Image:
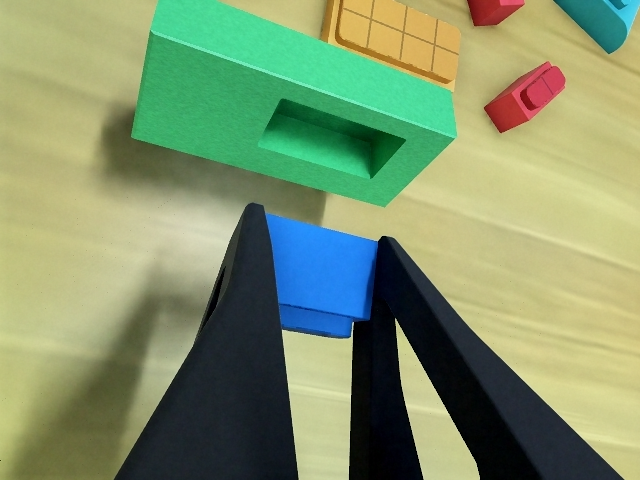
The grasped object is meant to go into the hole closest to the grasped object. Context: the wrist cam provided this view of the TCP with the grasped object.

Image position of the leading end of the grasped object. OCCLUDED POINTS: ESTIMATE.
(309, 233)

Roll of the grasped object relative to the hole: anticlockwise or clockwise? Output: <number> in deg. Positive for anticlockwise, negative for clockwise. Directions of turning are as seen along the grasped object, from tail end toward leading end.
-1.1

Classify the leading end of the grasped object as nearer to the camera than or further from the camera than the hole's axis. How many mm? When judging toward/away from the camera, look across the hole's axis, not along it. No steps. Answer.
0 mm

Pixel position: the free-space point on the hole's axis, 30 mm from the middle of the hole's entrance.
(329, 237)

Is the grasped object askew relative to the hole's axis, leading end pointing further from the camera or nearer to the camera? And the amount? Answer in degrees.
nearer, 14.5°

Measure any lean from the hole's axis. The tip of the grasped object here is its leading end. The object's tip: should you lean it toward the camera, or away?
away

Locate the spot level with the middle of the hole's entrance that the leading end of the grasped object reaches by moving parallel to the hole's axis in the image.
(313, 141)

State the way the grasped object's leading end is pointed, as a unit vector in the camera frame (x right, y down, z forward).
[0.13, -0.96, 0.26]

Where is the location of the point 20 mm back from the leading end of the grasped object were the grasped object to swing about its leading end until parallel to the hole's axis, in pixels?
(306, 309)

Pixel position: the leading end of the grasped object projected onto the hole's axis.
(329, 234)

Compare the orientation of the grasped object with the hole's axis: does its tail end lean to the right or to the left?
left

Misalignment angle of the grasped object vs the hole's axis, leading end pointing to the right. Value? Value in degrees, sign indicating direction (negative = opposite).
5.9

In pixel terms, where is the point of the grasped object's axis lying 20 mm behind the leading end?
(298, 314)

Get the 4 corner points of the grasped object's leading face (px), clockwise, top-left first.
(239, 225), (258, 210), (380, 241), (351, 252)

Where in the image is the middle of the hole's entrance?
(330, 142)
